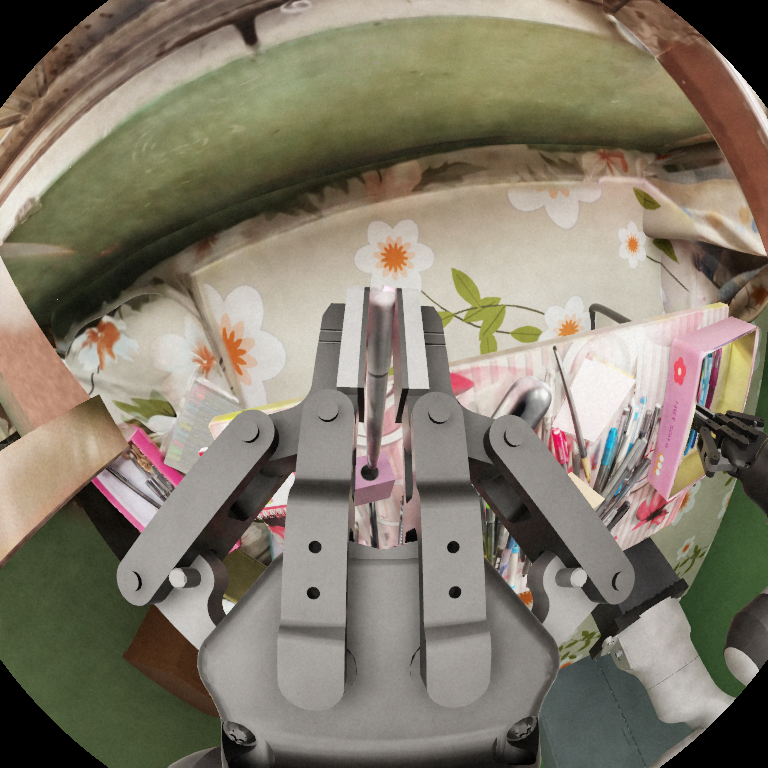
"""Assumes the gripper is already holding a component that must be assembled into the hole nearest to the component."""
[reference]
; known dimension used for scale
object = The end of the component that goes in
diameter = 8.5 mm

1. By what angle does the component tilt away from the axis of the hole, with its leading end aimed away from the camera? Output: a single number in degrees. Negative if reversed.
4
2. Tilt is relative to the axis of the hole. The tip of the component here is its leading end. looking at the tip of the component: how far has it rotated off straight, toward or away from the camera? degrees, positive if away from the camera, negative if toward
+4°
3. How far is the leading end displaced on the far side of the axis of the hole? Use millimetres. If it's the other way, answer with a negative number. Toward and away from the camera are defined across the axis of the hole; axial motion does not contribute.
1
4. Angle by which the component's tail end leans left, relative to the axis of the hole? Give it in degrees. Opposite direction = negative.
1
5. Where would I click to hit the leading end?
[372, 465]
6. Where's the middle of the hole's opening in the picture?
[369, 472]
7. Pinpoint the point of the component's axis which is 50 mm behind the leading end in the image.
[374, 437]
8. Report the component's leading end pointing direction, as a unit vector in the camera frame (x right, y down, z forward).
[-0.05, 0.55, 0.83]
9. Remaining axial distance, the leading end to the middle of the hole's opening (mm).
11 mm
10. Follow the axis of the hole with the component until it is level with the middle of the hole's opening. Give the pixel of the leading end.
[371, 471]
